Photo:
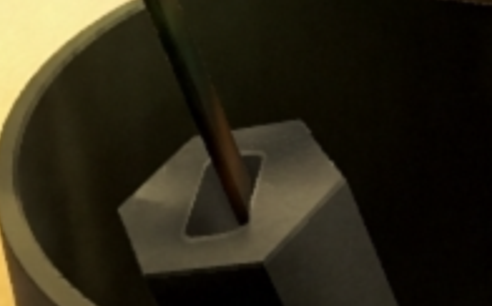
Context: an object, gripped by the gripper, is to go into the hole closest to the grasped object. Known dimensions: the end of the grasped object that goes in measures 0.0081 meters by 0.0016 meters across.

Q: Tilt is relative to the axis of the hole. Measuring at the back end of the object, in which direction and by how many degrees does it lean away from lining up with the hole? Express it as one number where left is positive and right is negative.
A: -2.6°

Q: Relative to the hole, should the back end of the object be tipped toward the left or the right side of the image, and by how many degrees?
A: Toward the left side, 2.6 degrees

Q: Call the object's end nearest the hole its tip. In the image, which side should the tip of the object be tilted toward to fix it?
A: Right

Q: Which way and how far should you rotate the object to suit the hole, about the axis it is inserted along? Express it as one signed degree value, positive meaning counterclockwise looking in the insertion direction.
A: -10.4°

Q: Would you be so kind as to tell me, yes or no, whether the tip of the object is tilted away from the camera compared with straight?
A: Yes

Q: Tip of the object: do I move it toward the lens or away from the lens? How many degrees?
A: Toward the lens, 1.8°

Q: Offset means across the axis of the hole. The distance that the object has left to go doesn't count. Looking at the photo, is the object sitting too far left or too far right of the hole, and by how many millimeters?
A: Too far right, 1.6 mm

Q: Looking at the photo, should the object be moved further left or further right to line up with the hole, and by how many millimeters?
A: Further left, 1.6 mm

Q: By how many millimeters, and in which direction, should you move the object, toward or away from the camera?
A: 4.1 mm away from the camera
